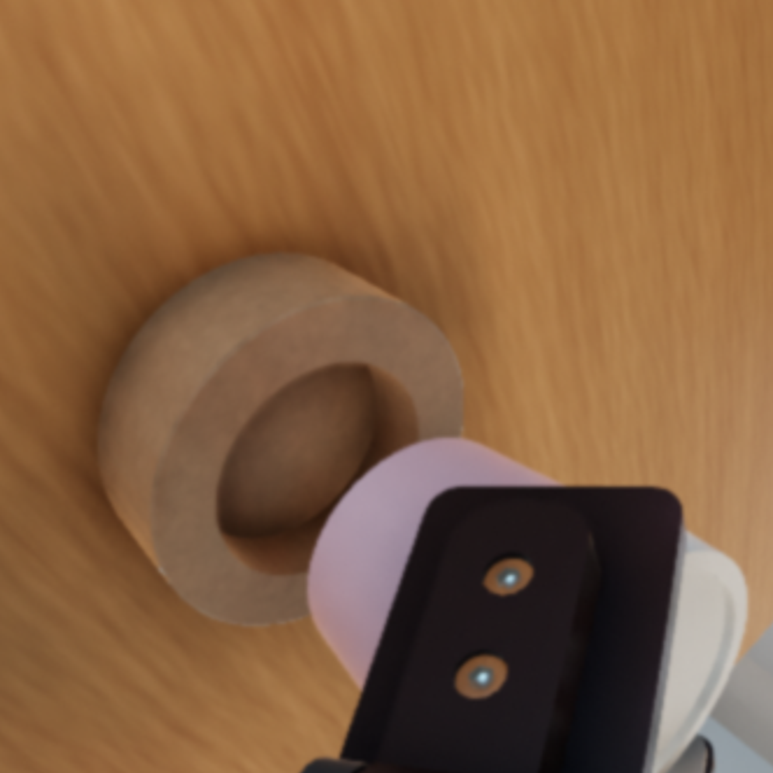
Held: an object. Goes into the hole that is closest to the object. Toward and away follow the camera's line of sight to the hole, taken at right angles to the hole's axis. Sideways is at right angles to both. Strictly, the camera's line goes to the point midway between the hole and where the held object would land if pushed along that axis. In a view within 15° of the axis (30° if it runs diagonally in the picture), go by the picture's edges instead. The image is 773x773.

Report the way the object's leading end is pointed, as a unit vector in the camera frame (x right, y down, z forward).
[-0.61, -0.48, 0.63]
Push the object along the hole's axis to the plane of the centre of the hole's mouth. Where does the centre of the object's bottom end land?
(317, 467)
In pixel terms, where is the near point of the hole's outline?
(253, 413)
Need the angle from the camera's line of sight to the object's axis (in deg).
48°
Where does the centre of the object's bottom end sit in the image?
(417, 553)
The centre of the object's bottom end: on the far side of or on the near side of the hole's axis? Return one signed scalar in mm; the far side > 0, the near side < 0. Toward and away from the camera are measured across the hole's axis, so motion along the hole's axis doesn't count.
-2.4
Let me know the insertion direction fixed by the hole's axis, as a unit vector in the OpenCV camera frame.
[-0.65, -0.52, 0.56]
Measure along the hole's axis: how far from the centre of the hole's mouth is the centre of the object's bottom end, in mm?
32.4 mm
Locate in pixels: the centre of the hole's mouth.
(323, 473)
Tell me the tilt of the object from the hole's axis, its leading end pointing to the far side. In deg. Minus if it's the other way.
6
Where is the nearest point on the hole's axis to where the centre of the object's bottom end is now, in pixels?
(422, 559)
